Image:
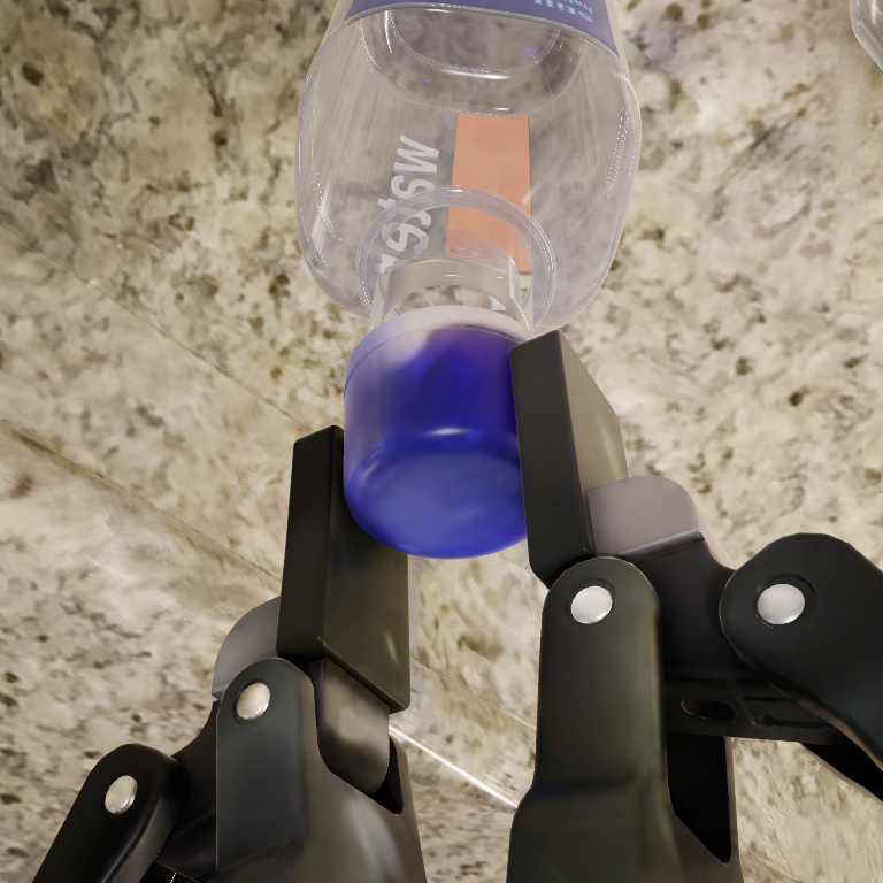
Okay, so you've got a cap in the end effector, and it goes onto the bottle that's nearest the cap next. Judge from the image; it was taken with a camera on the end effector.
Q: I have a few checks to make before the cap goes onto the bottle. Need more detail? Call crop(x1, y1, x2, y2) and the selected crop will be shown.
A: crop(280, 210, 670, 600)
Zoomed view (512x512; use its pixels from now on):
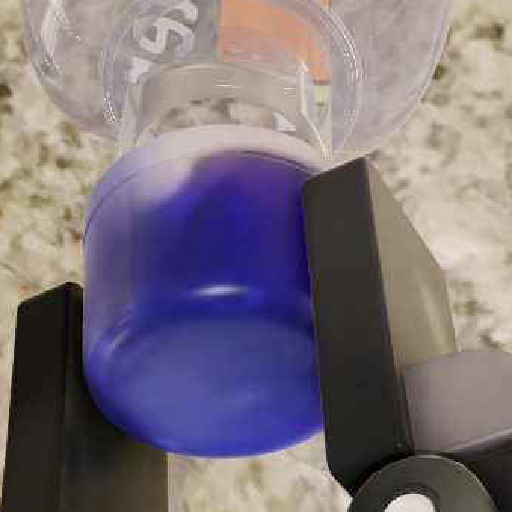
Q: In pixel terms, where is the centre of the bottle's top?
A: [222, 178]
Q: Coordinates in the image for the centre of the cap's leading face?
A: [219, 224]
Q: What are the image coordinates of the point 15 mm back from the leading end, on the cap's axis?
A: [225, 326]
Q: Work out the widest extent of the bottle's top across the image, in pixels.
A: 217
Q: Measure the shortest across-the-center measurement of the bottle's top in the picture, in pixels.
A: 179
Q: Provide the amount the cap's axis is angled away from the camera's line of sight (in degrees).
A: 46
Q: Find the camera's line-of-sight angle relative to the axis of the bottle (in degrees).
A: 35
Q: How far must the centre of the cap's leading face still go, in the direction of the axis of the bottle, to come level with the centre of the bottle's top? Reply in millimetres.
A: 4.8 mm
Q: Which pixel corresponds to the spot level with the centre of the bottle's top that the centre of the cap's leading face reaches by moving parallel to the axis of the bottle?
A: [221, 199]
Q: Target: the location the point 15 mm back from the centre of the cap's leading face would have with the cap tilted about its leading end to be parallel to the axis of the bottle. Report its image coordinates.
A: [213, 310]
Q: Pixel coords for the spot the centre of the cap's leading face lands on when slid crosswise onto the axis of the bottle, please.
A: [220, 203]
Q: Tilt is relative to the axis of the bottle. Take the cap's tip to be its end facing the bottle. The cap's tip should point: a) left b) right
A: b
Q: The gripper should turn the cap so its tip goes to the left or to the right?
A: So the tip goes to the right.
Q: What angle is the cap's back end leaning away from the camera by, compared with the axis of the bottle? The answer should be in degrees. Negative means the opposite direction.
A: 9
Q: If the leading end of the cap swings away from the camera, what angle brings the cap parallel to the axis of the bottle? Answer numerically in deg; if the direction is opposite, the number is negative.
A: 9
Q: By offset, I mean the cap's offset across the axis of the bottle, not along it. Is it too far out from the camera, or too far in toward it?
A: Too far out from the camera, 2.9 mm.
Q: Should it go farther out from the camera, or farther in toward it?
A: Farther in toward the camera, 2.9 mm.
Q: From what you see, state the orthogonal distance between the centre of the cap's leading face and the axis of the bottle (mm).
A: 2.9
